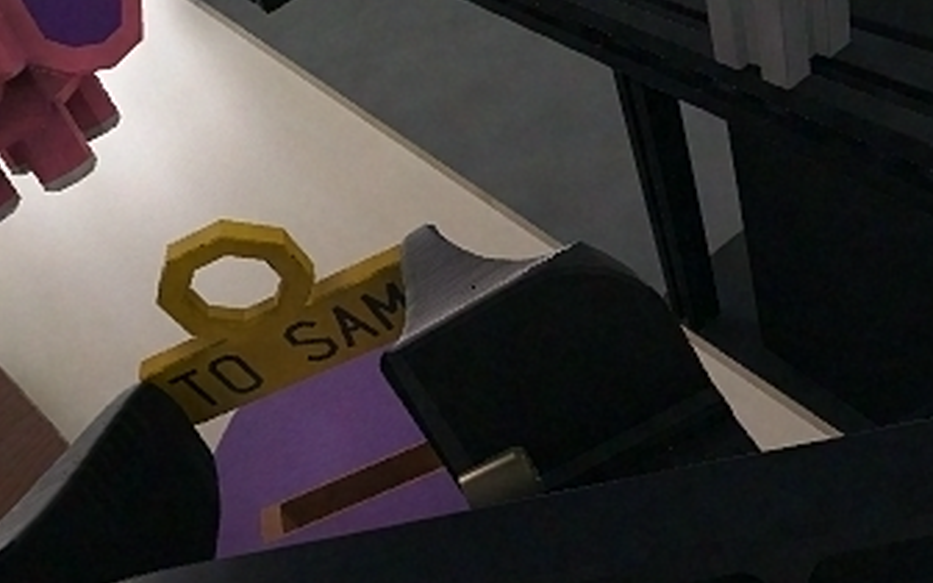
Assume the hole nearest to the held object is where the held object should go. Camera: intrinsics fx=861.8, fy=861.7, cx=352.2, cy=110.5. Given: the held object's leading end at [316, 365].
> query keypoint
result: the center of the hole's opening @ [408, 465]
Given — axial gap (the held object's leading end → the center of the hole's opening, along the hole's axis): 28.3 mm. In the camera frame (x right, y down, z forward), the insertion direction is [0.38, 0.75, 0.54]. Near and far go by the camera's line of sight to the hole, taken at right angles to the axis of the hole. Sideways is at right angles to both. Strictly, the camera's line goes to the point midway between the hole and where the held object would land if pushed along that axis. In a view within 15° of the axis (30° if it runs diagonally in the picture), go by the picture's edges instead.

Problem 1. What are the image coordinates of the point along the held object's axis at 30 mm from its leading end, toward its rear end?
[219, 267]

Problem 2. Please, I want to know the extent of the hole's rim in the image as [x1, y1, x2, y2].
[279, 396, 543, 534]

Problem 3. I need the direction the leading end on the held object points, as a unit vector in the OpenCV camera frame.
[0.47, 0.67, 0.57]

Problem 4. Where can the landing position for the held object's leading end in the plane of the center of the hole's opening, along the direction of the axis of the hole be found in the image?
[376, 453]

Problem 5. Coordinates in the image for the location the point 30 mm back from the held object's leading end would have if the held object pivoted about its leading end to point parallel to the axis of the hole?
[238, 251]

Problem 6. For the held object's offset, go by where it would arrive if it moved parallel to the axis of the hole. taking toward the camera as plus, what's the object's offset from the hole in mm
-6.4 mm

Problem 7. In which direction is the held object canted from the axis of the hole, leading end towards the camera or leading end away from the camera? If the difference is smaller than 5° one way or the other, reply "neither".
neither

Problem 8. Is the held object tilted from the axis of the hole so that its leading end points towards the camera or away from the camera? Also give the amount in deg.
away, 1°

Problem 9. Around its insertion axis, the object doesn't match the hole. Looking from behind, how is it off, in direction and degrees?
Clockwise by 6°

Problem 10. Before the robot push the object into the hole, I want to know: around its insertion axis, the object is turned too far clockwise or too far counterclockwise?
Too far clockwise

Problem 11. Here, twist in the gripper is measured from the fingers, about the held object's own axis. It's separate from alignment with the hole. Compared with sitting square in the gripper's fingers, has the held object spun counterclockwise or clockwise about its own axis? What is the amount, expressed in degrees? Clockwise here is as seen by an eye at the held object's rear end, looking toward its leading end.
clockwise, 7°

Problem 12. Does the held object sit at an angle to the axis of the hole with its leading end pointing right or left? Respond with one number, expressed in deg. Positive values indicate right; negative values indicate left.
7

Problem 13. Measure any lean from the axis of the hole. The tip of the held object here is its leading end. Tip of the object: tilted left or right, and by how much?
Right by 7°

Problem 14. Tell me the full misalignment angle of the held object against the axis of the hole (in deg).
7°
